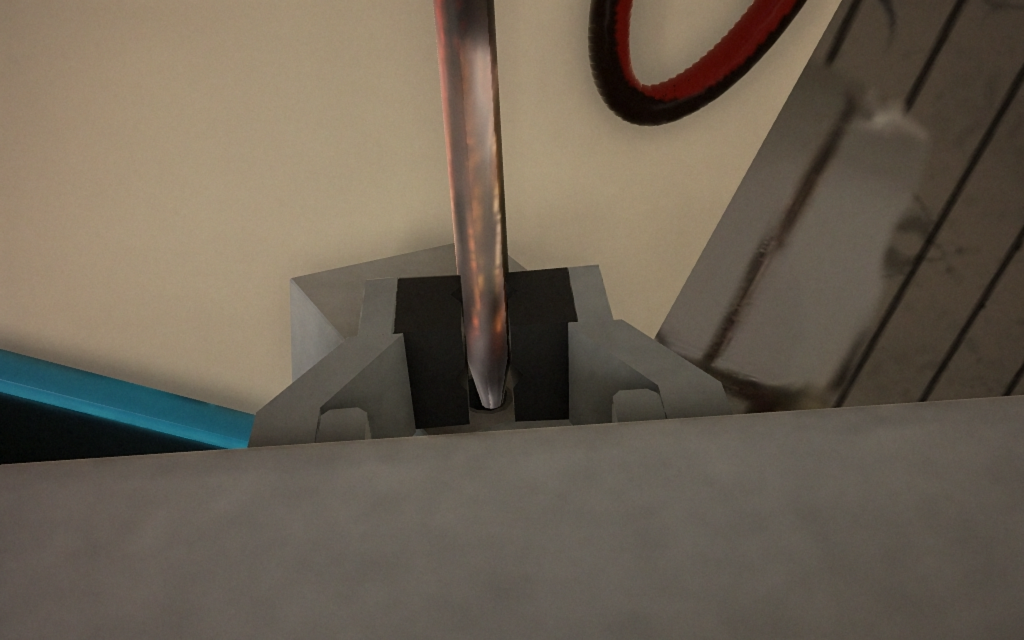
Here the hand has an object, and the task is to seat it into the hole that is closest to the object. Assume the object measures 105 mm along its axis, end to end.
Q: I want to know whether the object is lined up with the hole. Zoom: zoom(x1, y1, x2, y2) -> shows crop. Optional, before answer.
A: zoom(320, 220, 620, 520)
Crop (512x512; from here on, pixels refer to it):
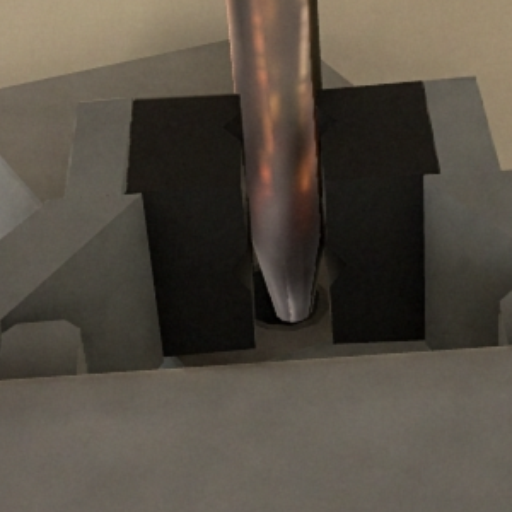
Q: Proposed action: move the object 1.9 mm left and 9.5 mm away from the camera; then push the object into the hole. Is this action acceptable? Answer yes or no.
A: No. Swing the object's rear end 9.1 degrees right and 3.3 degrees toward the camera, pivoting on its leading end. Then make that move, and guide it straight in.
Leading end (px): [294, 311]
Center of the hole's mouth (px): [276, 296]
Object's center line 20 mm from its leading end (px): [280, 127]
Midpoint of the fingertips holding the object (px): [281, 143]
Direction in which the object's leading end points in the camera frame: [0.05, 0.88, 0.47]
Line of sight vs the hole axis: 53.5 degrees
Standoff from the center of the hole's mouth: 5.4 mm
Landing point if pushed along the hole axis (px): [289, 355]
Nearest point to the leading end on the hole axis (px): [280, 254]
